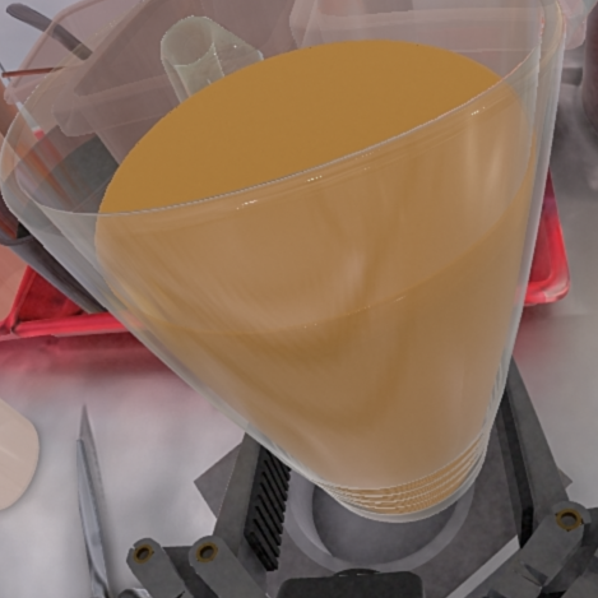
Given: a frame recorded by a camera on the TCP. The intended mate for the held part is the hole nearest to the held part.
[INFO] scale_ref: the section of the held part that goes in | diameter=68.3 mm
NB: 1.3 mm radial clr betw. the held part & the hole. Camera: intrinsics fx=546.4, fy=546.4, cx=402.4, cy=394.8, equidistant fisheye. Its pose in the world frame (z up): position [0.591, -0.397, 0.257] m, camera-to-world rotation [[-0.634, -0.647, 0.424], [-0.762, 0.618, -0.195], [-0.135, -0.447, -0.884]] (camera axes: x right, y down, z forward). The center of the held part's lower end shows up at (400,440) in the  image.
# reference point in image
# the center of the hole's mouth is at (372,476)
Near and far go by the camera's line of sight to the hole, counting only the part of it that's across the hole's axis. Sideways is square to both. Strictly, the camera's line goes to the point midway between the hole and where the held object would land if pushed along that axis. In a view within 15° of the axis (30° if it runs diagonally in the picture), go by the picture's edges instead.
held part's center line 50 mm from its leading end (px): (378,376)
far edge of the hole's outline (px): (339,405)
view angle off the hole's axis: 21 degrees
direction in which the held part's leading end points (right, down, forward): [0.13, 0.45, 0.88]
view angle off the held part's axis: 23 degrees
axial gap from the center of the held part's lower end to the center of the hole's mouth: 14.8 mm
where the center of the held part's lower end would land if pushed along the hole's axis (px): (405,454)
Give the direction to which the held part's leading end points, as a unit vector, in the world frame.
[0.00, 0.01, -1.00]
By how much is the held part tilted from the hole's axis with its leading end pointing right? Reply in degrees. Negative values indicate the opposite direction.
-1
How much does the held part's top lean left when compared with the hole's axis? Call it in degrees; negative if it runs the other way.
-1
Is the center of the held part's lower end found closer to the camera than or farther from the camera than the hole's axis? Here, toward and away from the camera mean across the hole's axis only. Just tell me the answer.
farther
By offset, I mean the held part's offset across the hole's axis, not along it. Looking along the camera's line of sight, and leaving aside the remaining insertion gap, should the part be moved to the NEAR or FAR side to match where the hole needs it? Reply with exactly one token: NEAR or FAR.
NEAR
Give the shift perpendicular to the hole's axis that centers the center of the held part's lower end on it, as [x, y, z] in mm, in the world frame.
[2.0, 15.7, 0.0]
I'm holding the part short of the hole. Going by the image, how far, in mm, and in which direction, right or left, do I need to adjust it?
15.7 mm, left
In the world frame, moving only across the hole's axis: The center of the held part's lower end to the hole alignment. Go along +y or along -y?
+y
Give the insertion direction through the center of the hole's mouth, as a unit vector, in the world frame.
[0.00, 0.00, -1.00]
